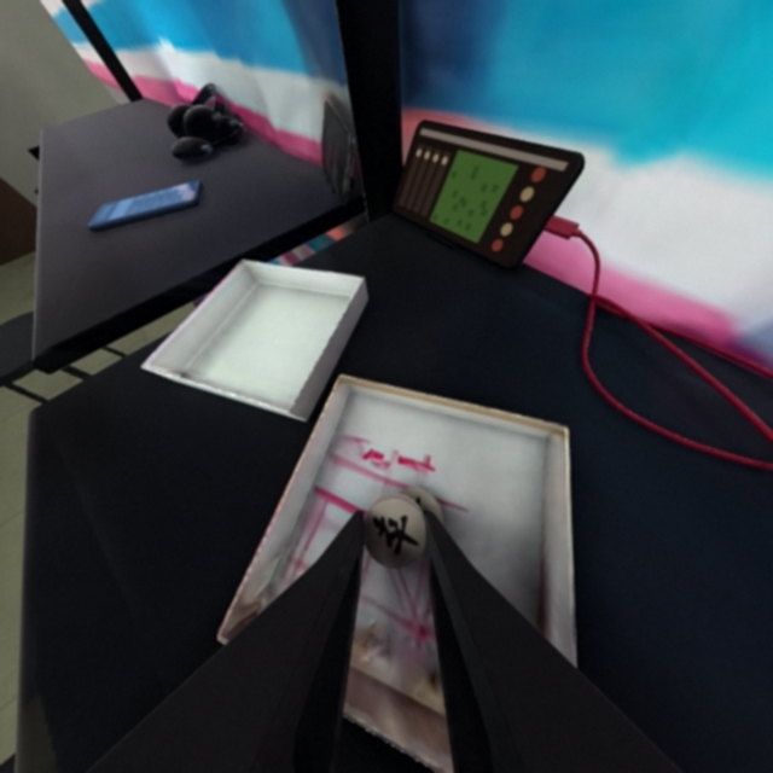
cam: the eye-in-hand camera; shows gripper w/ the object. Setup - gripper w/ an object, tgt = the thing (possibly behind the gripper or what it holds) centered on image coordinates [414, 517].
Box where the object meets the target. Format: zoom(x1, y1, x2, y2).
zoom(300, 460, 490, 650)
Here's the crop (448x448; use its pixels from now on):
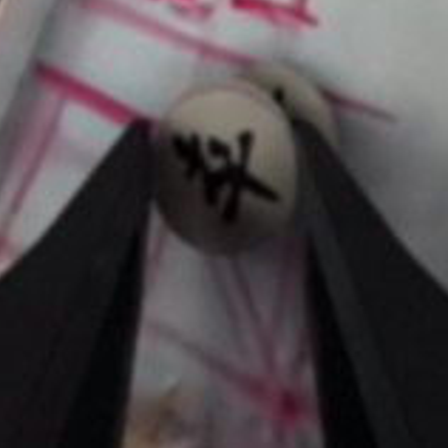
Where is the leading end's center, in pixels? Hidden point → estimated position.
[224, 149]
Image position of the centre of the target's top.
[270, 136]
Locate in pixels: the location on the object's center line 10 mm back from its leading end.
[223, 171]
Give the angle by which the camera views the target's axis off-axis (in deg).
0°
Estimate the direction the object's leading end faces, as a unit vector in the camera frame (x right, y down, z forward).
[0.04, 0.19, 0.98]
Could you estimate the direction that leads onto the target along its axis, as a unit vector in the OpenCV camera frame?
[0.11, 0.49, 0.87]
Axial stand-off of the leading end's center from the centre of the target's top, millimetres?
Unclear when looking along the axis: probably 0 to 10 mm. A side view would settle it.
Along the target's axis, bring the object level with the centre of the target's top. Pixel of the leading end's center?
[226, 149]
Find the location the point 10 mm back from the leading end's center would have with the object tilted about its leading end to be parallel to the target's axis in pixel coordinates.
[219, 150]
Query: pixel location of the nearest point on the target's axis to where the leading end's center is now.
[270, 136]
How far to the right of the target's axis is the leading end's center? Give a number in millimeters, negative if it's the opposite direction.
-8.8
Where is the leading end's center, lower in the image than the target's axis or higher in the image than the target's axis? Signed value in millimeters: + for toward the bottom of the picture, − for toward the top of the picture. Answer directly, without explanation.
2.2
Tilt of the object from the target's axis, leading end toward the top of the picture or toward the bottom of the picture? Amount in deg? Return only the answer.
Up, 18°
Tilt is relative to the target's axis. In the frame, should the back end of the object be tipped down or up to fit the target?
up
